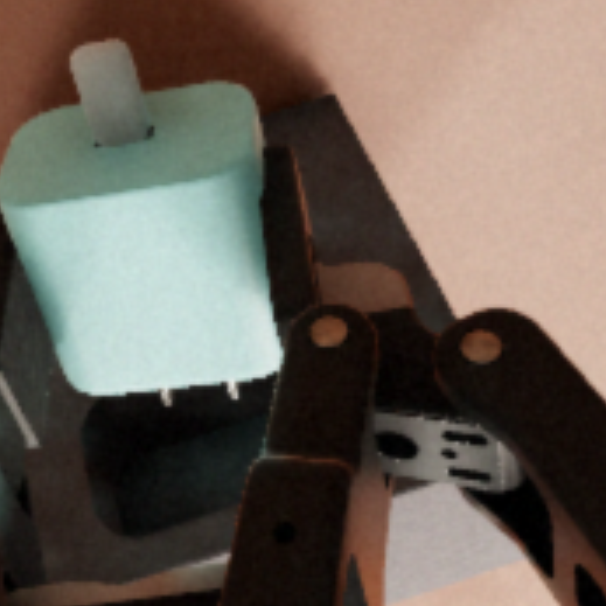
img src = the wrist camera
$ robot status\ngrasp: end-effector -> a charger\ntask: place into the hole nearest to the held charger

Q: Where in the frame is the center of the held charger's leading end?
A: (202, 391)
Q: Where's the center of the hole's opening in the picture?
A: (197, 435)
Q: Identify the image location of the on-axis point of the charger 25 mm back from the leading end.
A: (171, 290)
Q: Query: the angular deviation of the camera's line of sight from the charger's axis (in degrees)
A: 46
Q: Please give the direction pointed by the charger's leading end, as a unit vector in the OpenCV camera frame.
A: [0.24, 0.85, 0.47]
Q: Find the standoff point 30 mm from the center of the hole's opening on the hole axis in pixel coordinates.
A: (161, 350)
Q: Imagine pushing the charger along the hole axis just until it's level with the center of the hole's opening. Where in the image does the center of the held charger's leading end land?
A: (220, 437)
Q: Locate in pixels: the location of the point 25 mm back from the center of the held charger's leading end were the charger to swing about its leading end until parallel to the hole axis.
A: (171, 312)
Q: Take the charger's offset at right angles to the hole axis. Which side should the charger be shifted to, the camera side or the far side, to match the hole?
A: The far side, 2.5 mm.
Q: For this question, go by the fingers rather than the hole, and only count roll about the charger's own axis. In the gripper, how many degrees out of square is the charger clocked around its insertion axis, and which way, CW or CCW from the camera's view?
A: 3° CW
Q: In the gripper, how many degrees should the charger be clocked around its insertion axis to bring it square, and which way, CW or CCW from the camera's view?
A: 3° CCW
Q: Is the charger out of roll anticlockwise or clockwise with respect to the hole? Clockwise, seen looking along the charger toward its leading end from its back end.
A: clockwise
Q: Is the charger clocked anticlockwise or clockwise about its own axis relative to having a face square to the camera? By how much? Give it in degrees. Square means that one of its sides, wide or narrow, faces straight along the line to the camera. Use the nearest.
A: 16° clockwise
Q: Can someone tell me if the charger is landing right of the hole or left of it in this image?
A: It's landing right of it.
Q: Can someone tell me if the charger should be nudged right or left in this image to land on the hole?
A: It should be nudged left.
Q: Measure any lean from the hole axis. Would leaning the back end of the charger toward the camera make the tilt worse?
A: No
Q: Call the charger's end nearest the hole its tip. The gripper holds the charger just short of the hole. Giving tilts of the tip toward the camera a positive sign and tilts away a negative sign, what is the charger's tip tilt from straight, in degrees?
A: +12°
